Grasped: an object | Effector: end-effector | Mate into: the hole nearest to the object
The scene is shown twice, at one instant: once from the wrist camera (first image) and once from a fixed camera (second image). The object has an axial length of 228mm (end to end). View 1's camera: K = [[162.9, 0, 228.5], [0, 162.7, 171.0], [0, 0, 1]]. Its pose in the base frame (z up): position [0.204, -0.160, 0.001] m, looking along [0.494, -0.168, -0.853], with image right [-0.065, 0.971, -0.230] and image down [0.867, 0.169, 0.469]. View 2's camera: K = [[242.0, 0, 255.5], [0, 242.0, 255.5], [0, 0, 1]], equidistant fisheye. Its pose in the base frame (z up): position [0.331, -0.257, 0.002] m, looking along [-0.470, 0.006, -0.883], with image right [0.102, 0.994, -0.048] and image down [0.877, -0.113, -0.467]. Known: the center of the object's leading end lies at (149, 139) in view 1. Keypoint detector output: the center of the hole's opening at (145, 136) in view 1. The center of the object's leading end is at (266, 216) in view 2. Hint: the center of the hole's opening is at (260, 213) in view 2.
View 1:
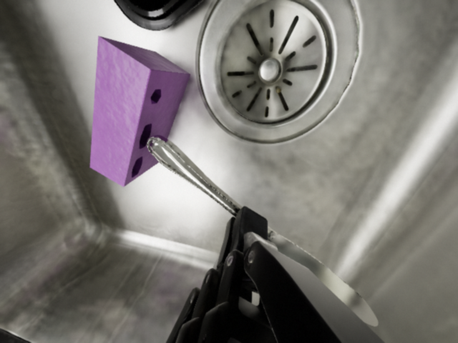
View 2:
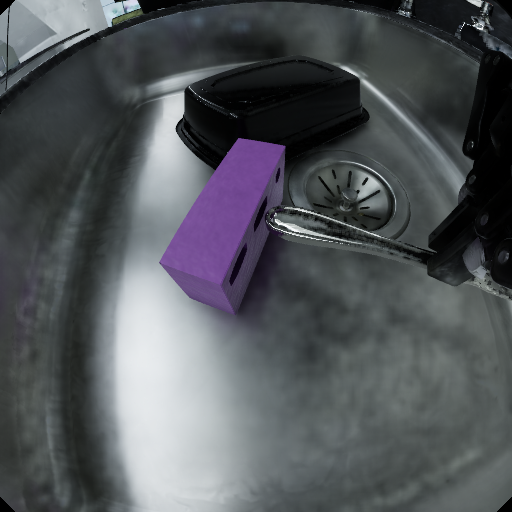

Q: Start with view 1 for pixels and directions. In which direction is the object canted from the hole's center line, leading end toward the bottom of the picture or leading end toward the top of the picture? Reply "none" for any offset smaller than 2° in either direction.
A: Up
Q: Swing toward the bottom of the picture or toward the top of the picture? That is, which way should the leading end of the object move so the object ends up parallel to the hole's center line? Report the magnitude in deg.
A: 7° down
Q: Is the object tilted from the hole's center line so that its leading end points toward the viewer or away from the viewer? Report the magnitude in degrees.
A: 4° away
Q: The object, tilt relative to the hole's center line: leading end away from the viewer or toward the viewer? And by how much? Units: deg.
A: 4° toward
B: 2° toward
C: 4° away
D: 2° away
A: C
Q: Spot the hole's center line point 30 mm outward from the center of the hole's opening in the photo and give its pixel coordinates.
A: (178, 156)
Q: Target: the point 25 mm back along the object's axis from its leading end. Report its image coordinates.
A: (173, 159)
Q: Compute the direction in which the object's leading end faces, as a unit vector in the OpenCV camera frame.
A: [-0.78, -0.63, 0.02]
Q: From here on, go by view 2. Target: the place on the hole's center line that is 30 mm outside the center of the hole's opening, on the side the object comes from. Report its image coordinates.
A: (312, 227)
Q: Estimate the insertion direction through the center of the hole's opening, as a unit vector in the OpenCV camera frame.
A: [-0.94, -0.28, 0.20]
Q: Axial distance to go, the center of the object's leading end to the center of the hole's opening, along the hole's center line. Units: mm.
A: 3 mm
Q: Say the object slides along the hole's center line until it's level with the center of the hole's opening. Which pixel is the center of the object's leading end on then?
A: (260, 215)
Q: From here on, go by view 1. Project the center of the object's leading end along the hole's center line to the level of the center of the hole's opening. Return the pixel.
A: (145, 137)
